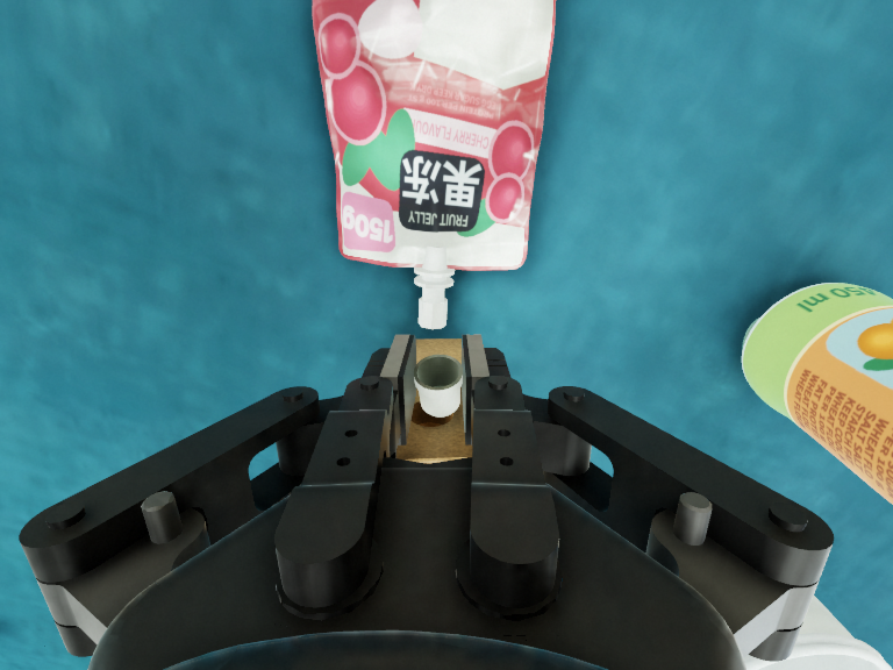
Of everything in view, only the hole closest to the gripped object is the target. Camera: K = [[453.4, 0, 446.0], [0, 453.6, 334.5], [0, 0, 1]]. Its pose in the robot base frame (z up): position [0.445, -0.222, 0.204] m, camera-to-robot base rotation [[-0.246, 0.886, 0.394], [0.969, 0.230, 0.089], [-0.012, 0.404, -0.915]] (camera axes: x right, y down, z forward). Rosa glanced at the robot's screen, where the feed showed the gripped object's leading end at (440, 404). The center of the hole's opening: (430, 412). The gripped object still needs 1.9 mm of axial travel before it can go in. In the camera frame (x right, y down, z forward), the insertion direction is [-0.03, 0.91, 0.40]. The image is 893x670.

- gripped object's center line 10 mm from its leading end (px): (439, 385)
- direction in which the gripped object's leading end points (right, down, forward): [0.04, 0.75, 0.65]
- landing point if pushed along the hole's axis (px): (440, 408)
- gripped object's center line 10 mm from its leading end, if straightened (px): (441, 380)
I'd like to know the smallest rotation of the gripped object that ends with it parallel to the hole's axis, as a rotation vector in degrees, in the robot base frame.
[4, -17, -4]
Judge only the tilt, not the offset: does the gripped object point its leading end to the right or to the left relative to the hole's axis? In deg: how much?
3.8° right
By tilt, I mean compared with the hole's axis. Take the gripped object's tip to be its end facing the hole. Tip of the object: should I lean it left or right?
Left.
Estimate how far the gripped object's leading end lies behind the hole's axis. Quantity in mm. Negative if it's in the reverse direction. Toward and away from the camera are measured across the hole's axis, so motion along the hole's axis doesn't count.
3
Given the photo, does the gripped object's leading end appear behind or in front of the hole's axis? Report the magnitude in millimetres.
3 mm behind
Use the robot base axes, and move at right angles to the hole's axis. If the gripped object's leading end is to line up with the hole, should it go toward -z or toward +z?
+z
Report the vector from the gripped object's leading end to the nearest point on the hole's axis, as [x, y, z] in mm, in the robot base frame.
[0.8, -3.5, 2.9]
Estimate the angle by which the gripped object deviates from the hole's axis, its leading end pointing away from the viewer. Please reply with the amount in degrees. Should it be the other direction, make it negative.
17.1
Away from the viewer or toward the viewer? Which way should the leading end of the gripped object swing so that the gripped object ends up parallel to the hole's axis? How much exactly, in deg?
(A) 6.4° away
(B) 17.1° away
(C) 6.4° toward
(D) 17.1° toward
D
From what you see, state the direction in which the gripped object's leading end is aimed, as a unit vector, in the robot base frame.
[0.92, 0.27, -0.29]
